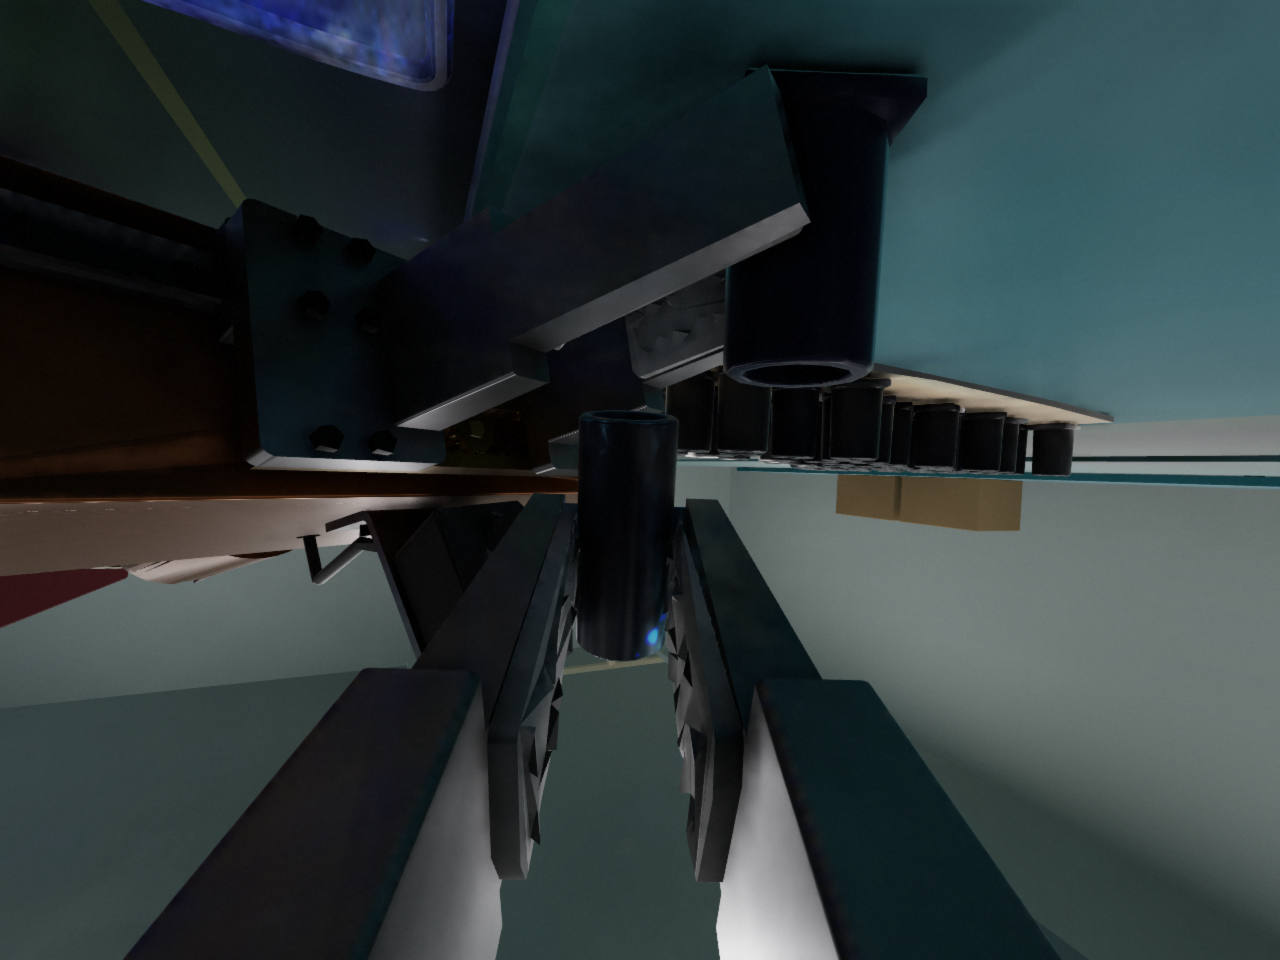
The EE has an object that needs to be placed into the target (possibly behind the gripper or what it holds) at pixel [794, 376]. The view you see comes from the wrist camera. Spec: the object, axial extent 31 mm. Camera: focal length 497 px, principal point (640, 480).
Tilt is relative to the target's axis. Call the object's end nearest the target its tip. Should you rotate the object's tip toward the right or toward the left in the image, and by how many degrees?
Toward the left, 2°

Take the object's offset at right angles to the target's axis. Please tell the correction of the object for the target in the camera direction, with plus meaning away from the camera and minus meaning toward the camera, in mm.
+8 mm

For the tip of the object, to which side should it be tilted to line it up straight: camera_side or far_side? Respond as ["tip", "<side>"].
["tip", "far_side"]

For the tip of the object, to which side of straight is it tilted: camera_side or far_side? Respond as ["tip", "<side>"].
["tip", "camera_side"]

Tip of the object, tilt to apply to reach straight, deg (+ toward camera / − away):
-12°

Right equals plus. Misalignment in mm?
-21 mm

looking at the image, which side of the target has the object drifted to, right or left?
left

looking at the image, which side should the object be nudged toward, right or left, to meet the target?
right
